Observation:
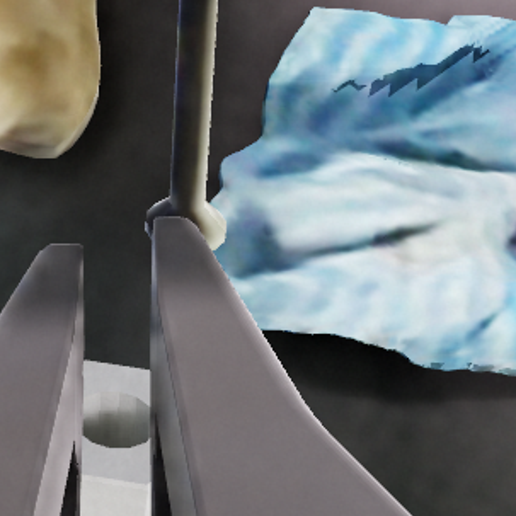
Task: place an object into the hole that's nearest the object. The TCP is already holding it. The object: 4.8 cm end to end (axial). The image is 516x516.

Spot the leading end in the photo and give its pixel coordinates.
(185, 232)

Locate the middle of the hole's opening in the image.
(114, 419)

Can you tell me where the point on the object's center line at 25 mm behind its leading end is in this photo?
(206, 16)

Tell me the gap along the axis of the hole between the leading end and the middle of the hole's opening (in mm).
28 mm

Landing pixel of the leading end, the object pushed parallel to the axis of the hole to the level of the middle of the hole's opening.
(162, 438)

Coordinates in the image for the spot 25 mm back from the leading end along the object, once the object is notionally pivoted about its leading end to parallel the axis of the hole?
(209, 14)

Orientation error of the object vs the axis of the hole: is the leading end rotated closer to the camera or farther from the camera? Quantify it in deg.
Farther, 1 degree

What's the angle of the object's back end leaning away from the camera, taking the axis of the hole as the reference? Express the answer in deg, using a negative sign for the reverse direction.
-1

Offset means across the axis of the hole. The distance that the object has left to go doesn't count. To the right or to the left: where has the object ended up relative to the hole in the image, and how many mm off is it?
To the right, 5 mm

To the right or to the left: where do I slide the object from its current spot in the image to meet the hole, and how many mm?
To the left, 5 mm

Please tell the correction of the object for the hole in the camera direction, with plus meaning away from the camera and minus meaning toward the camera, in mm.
+2 mm

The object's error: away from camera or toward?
Toward the camera.
